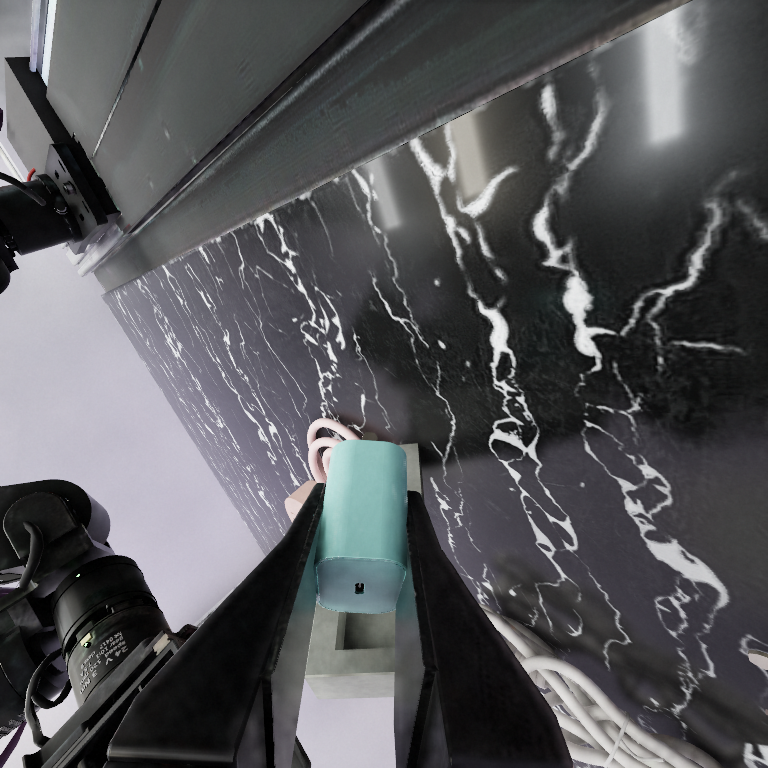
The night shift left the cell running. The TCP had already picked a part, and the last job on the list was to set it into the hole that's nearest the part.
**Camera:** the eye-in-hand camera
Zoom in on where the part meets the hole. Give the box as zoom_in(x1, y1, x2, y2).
zoom_in(230, 410, 550, 730)
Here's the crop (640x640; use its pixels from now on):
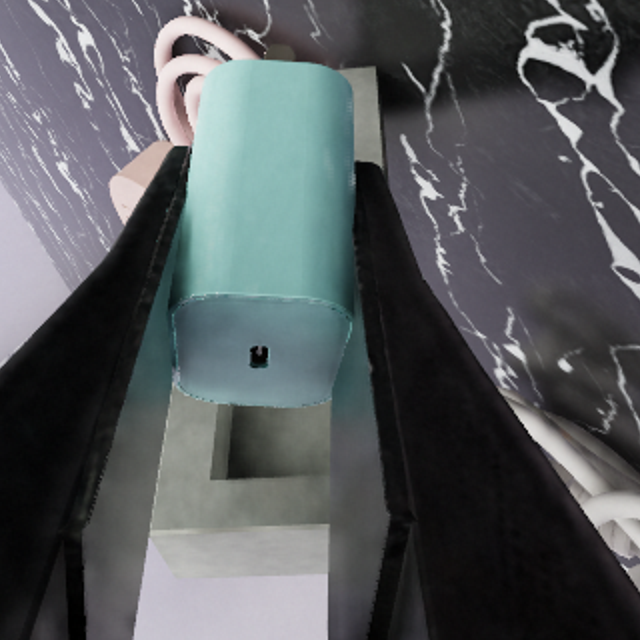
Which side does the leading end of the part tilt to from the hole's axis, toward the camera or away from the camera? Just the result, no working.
away
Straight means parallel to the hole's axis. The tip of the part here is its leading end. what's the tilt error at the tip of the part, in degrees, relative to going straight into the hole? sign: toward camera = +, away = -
-11°
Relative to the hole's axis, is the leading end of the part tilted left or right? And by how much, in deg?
left, 9°
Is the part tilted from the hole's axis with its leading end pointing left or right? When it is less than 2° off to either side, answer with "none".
left
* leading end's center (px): [263, 287]
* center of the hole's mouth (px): [286, 365]
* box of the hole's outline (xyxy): [209, 271, 356, 480]
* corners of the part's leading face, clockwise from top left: [223, 186], [316, 192], [311, 409], [197, 403]
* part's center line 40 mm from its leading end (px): [272, 171]
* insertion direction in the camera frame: [0.14, 0.82, 0.56]
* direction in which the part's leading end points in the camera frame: [-0.08, 0.74, 0.67]
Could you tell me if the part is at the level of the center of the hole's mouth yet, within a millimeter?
no
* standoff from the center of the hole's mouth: 28.9 mm
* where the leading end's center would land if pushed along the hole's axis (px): [286, 365]
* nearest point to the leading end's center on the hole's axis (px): [263, 287]
